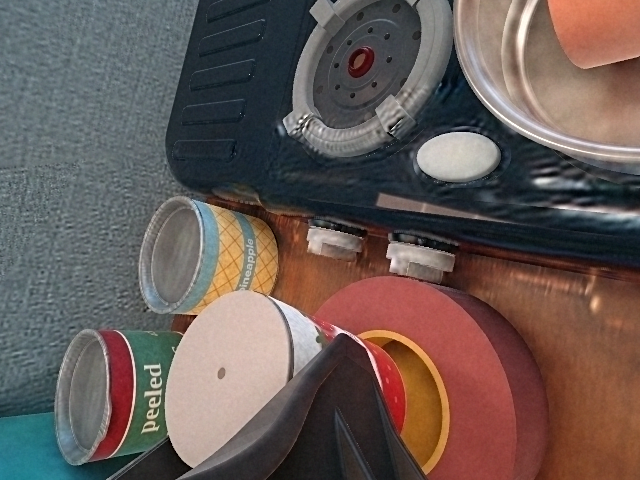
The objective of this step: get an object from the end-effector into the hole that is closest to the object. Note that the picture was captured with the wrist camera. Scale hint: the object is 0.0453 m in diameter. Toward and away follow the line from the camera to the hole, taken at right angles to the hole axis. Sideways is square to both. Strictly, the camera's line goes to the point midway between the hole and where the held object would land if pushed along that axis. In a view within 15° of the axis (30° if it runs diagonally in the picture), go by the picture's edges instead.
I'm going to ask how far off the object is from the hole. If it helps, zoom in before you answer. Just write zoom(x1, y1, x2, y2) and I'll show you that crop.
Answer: zoom(160, 130, 510, 480)
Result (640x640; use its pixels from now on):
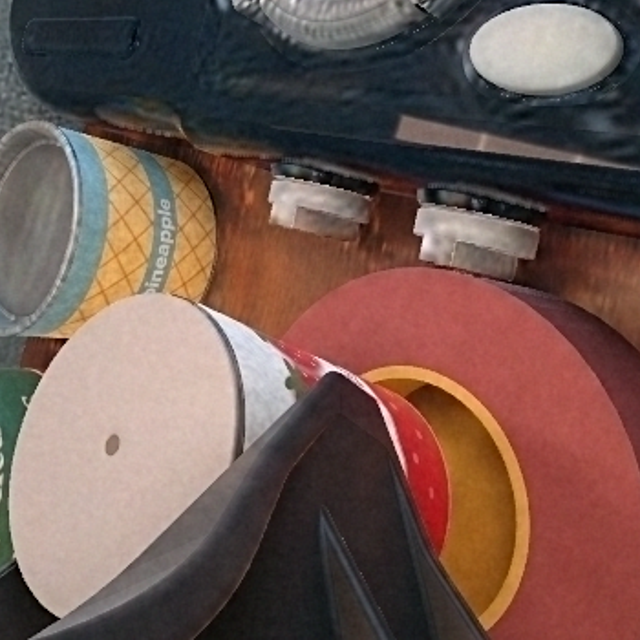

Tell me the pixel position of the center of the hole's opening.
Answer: (402, 501)

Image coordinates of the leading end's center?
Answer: (347, 500)

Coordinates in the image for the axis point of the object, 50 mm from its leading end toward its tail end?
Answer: (168, 458)

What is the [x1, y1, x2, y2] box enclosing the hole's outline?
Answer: [309, 378, 516, 636]

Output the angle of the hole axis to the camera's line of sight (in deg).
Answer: 33.9°

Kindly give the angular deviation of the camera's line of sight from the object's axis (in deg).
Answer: 33.0°

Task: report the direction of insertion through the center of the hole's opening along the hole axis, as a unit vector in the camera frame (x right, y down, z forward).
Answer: [0.65, 0.18, 0.74]

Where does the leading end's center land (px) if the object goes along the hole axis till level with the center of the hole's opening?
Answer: (379, 495)

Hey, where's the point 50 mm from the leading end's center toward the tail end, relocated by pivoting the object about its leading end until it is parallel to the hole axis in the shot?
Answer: (143, 535)

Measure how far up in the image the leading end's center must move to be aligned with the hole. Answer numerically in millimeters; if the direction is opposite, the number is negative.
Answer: -2.0

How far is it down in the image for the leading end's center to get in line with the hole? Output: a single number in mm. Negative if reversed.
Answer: 2.0

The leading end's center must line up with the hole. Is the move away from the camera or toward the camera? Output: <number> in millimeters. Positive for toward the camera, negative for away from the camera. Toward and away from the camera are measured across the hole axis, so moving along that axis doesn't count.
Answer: 5.3

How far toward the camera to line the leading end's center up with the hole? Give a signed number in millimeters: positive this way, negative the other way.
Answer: 5.3

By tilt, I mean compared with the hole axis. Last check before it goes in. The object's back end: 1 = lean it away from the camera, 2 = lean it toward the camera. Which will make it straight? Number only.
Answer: 1

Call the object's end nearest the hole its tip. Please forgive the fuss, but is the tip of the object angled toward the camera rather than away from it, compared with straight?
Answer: No

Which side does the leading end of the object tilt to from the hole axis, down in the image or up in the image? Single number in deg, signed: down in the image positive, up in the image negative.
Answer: 11.6
